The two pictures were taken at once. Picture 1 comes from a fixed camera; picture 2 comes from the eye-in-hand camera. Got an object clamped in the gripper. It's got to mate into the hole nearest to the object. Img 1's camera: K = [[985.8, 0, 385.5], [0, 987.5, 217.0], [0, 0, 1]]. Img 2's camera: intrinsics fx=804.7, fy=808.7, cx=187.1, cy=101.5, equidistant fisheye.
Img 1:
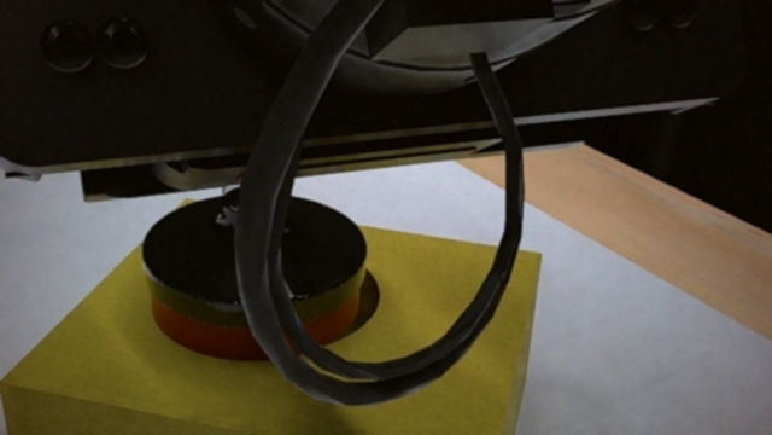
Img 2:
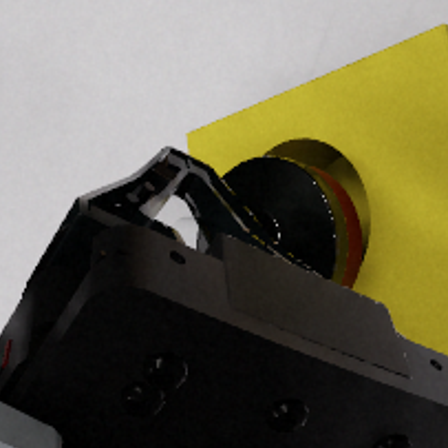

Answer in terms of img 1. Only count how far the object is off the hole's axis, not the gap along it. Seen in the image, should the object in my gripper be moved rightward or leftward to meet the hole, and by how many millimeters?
Rightward, 4.0 mm

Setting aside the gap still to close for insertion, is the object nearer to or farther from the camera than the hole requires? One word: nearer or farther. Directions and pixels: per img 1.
nearer

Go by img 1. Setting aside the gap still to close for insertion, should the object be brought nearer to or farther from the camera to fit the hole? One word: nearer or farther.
farther

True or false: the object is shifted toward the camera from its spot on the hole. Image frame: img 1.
True
